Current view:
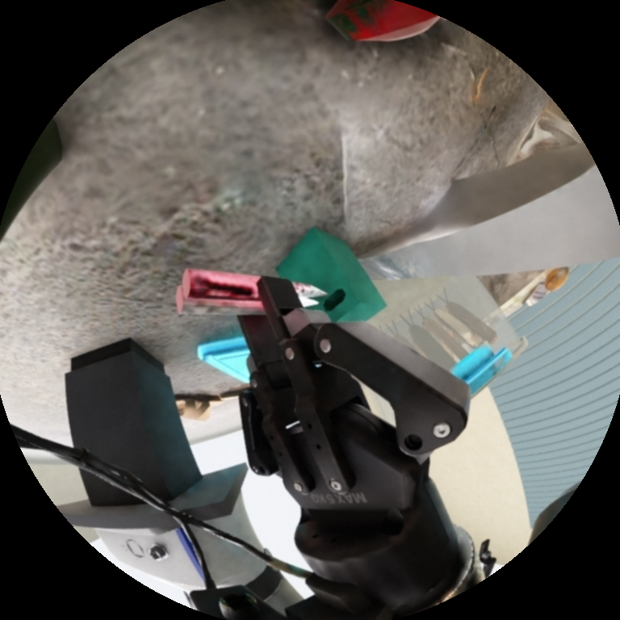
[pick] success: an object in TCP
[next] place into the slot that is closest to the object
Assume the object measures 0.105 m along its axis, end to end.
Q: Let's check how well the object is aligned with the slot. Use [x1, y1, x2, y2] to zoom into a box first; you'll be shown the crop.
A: [230, 230, 390, 390]
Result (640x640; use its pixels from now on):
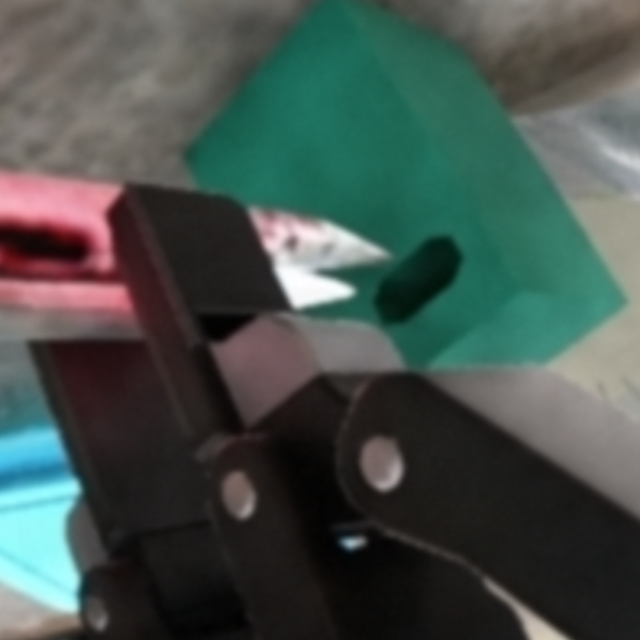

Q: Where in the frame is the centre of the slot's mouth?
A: (416, 281)

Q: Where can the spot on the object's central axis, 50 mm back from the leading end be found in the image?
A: (169, 258)

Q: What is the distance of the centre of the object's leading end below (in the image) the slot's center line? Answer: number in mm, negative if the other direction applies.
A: -0.3

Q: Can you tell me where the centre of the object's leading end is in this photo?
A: (372, 275)

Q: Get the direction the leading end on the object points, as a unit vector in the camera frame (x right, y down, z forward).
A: [0.65, 0.01, 0.76]

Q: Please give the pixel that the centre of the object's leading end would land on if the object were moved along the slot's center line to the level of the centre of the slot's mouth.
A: (383, 276)

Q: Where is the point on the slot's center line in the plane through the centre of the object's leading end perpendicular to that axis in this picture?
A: (406, 280)

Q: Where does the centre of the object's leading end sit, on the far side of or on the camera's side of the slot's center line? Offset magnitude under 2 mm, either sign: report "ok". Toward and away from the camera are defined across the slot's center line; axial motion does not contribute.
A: far side

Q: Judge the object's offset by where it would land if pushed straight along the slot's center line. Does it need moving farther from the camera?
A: No.

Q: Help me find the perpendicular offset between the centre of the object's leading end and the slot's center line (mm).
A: 7.9 mm
